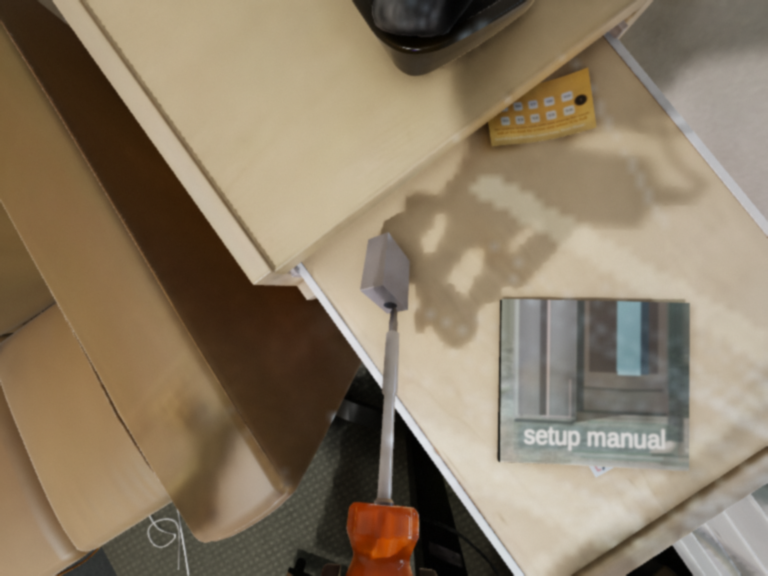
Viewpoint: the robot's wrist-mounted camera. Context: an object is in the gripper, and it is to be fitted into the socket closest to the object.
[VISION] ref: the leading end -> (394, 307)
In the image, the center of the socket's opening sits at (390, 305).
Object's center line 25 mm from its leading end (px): (392, 338)
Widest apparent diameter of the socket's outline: 14 px
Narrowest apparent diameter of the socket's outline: 6 px
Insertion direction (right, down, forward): [0.08, -0.84, 0.53]
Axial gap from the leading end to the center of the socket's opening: 1.5 mm
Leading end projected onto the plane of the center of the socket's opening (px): (394, 306)
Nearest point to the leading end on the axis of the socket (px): (390, 307)
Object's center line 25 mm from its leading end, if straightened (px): (391, 340)
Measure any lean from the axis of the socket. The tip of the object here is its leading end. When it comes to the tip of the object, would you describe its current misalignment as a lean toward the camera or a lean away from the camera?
Away
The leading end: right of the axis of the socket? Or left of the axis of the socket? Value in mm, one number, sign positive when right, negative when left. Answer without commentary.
+2.9
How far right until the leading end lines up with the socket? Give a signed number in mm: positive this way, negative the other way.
-2.9
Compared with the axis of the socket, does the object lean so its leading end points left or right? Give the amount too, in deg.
0.8° left
